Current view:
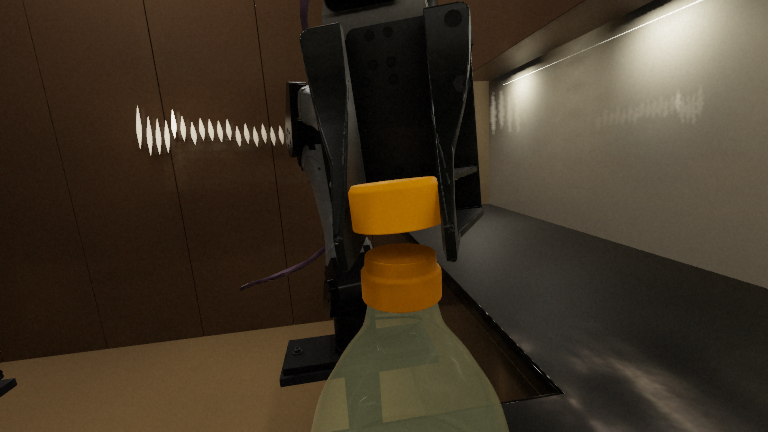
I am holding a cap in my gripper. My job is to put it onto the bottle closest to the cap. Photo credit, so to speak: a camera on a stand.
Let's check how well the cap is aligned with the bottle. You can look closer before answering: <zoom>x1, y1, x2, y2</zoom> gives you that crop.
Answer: <zoom>310, 150, 460, 300</zoom>
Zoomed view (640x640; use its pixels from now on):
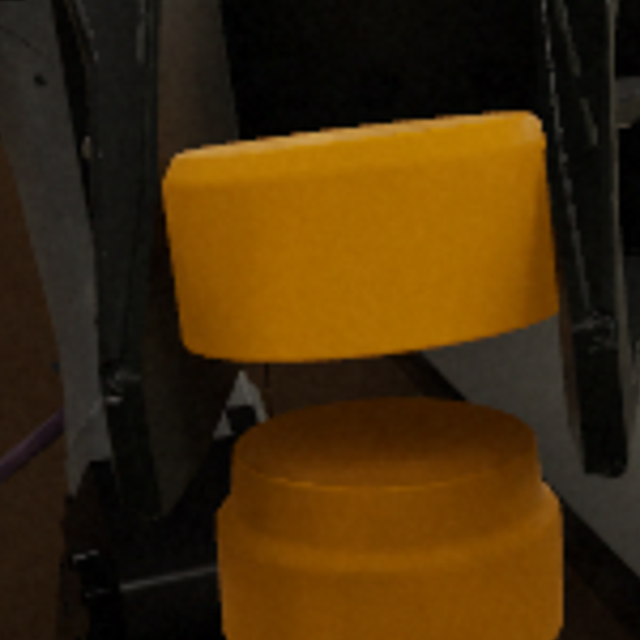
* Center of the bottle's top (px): (382, 436)
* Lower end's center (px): (374, 320)
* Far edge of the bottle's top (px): (380, 395)
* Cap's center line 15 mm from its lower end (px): (354, 145)
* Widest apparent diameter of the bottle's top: 303 px
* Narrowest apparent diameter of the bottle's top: 90 px
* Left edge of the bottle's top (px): (230, 444)
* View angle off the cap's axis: 80 degrees
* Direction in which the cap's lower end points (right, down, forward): [0.12, 0.98, 0.13]
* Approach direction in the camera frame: [0.06, 0.98, 0.19]

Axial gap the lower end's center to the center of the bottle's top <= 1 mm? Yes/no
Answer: No
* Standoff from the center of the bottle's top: 11.4 mm
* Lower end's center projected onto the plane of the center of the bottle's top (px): (381, 447)
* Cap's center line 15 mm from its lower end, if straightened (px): (364, 144)

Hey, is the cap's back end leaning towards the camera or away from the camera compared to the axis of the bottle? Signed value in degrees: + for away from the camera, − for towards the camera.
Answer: 3

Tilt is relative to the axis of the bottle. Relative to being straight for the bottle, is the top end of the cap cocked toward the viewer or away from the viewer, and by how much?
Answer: Away from the viewer, 3°

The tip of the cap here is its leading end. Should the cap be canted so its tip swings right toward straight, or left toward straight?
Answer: Left

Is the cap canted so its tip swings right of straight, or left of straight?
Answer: Right

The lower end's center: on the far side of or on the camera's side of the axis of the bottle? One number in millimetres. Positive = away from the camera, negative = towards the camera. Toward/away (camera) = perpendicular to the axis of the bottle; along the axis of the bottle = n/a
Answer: -3.3

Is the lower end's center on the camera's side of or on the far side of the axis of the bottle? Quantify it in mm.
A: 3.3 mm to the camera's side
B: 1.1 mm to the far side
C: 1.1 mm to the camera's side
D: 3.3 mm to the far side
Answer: A
